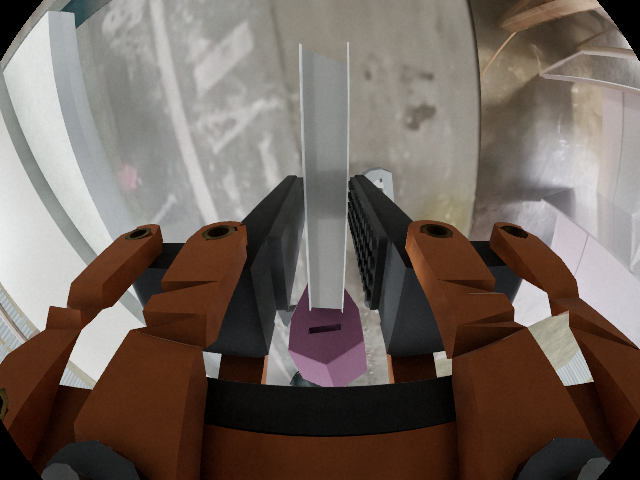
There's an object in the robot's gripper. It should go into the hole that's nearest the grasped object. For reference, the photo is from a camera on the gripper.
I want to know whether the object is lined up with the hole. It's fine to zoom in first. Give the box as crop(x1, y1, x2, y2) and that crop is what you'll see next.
crop(240, 200, 410, 370)
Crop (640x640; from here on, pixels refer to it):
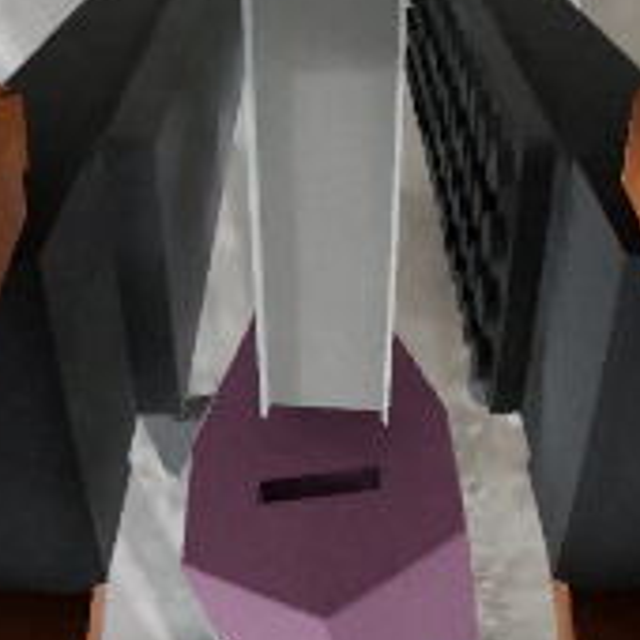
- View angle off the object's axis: 45°

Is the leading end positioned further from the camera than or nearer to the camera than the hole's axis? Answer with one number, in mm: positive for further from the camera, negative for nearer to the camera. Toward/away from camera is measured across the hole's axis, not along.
1.0
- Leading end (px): (325, 412)
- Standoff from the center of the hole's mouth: 16.1 mm
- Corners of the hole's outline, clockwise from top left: (258, 481), (379, 465), (381, 488), (257, 504)
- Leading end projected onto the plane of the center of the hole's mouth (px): (341, 474)
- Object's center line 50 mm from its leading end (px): (324, 127)
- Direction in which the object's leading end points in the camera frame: [0.02, 0.87, 0.49]

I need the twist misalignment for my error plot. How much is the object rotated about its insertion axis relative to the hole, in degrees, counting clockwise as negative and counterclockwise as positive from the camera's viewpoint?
-7°

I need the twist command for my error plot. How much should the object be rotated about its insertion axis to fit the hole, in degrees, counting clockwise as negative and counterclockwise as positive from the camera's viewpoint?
7°
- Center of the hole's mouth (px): (318, 485)
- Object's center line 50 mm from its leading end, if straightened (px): (256, 142)
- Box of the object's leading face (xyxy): [262, 400, 387, 423]

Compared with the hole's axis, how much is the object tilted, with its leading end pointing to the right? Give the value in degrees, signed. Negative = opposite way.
-10

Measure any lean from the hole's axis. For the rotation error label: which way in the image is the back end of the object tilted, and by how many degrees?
Right, 10°
